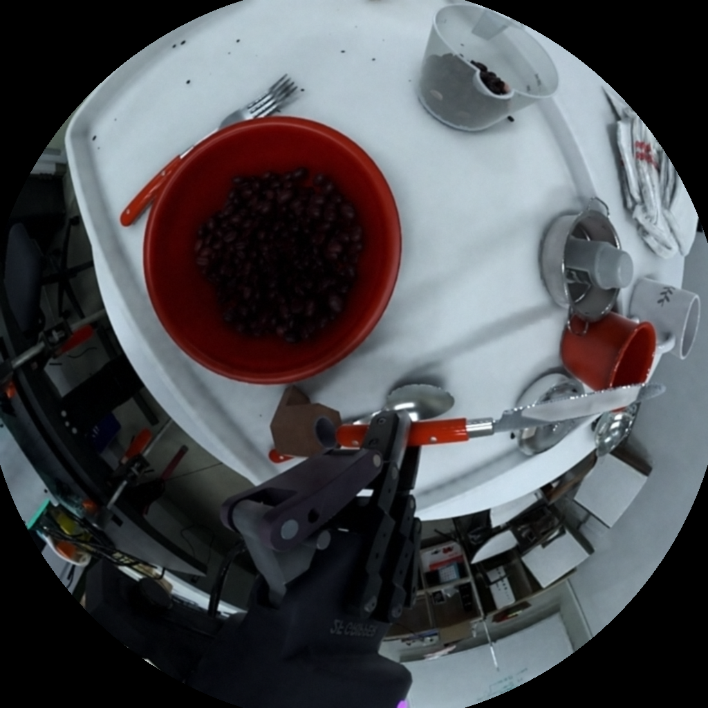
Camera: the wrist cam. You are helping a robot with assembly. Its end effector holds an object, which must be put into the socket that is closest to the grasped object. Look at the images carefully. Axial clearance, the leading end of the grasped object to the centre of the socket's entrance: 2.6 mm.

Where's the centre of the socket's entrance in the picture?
(326, 433)
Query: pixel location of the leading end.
(337, 436)
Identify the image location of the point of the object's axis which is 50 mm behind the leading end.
(406, 434)
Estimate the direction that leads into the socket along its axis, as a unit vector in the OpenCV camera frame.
[-0.80, 0.20, 0.57]
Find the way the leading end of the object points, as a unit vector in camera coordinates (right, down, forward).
[-0.84, 0.18, 0.51]
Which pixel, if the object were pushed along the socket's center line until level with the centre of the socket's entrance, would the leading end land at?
(334, 436)
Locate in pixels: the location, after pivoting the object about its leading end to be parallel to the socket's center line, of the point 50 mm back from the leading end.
(404, 434)
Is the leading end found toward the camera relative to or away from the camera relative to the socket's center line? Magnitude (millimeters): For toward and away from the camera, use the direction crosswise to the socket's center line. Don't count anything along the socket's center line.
away, 9 mm
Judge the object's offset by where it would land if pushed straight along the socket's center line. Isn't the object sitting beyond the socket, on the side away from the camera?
Yes
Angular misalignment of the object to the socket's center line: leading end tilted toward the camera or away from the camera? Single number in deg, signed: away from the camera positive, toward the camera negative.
-4
